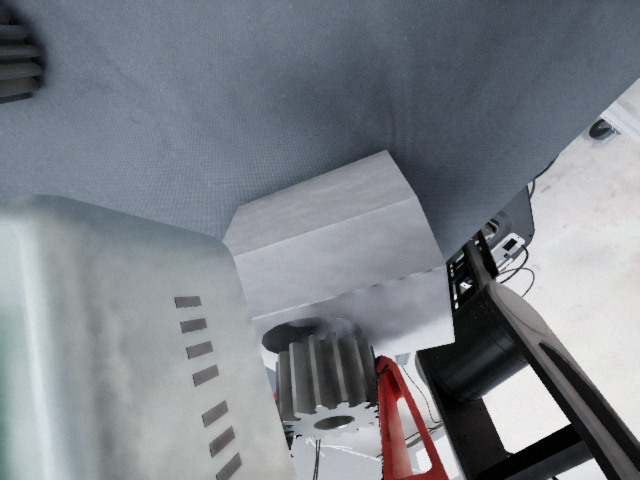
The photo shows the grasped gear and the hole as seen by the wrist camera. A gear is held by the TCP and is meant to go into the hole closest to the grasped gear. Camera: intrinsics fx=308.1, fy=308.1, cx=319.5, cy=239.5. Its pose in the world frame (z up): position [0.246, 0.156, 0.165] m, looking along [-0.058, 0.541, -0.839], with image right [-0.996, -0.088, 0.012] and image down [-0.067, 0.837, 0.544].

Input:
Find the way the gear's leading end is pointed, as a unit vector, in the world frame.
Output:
[0.14, -0.18, -0.97]

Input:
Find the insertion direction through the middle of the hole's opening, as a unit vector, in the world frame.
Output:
[0.11, -0.30, -0.95]

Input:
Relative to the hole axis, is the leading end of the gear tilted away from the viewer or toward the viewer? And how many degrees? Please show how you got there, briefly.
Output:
If it were straight, the gear would be seen about 72° from end-on
It's seen about 65° from end-on
Its rear end leans 72 - 65 = 7° toward the viewer, so its leading end points away from the viewer
Final answer: 7° away

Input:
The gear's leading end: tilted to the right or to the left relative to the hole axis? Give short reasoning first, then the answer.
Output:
Leading end at (324, 357)
20 mm back along its center line: (332, 407)
If it were straight, that would be at (330, 409)
The difference has a component of 2.3 px to the right
At about 2.58 px/mm, that's 2.3 / 2.58 = 0.9 mm
Its rear end leans asin(0.9 / 20) = 3° that way, so its leading end points to the left
Final answer: Left

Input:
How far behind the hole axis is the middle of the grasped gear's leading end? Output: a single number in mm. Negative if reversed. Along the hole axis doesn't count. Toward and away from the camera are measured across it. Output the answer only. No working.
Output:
+6.3

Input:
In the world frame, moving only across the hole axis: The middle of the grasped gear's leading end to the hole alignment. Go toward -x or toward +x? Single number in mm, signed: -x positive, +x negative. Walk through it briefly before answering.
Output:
Move to the right ≈ -4.5 mm, along [-0.99, -0.14, -0.07]
Move away from the viewer ≈ -6.3 mm, along [-0.12, 0.94, -0.31]
x: -4.5 × -0.99 + -6.3 × -0.12 = 5.2 mm
Final answer: -5.2

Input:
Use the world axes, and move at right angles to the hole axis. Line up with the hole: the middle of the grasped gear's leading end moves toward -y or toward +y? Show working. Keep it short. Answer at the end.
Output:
Move to the right ≈ -4.5 mm, along [-0.99, -0.14, -0.07]
Move away from the viewer ≈ -6.3 mm, along [-0.12, 0.94, -0.31]
y: -4.5 × -0.14 + -6.3 × 0.94 = -5.3 mm
Final answer: -y

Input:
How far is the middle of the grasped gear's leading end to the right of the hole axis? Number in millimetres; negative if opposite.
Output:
+4.5
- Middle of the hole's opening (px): (312, 339)
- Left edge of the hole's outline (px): (262, 344)
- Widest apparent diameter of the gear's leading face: 97 px
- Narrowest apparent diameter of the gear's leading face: 44 px
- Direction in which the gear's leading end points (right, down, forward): [-0.13, -0.69, 0.71]
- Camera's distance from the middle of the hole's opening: 13.8 cm
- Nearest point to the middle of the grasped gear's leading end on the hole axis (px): (313, 353)
